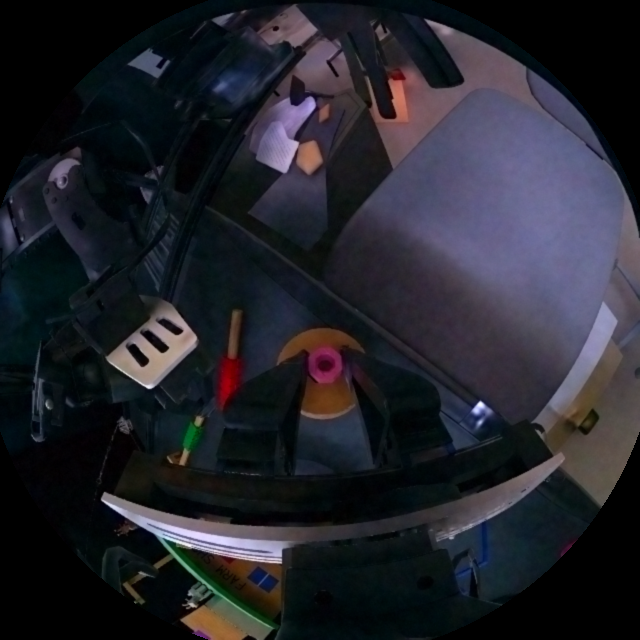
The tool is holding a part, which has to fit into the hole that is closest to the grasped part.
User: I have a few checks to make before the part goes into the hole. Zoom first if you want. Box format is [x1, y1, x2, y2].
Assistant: [270, 310, 370, 410]
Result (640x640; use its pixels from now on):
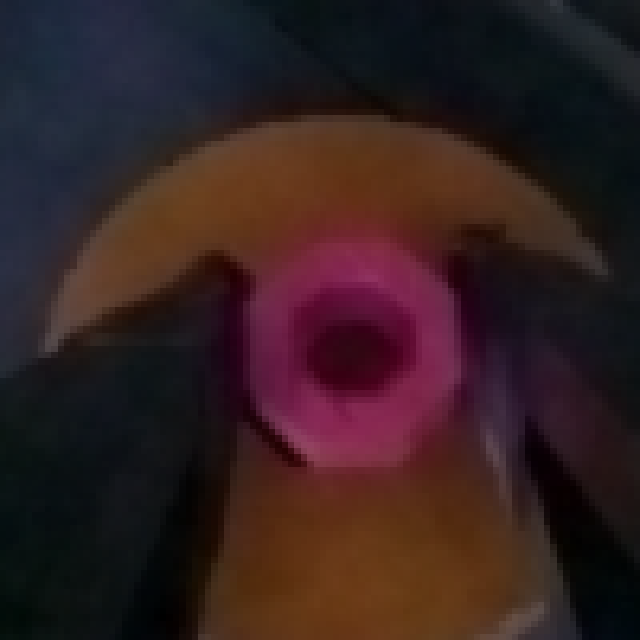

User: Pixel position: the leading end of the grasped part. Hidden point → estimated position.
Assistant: (353, 371)

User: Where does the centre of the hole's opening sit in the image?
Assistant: (336, 373)

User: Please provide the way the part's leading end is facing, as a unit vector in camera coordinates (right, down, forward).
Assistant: [0.02, 0.43, 0.90]

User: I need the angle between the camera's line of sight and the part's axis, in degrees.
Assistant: 13.8 degrees

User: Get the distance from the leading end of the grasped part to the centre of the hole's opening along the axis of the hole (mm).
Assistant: 3.2 mm

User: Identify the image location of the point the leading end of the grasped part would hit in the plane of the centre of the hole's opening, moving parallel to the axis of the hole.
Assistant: (353, 382)

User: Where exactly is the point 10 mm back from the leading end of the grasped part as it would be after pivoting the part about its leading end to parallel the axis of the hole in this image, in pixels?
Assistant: (353, 334)

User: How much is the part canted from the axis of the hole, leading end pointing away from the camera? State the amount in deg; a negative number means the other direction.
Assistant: 7.3

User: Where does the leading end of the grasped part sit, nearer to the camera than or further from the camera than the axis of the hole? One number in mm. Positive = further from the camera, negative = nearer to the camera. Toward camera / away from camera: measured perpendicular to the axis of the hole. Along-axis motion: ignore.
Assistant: -1.0

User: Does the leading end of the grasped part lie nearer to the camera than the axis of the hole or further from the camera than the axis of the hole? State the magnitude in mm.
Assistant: nearer, 1.0 mm

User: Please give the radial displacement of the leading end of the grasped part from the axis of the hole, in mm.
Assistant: 2.1 mm
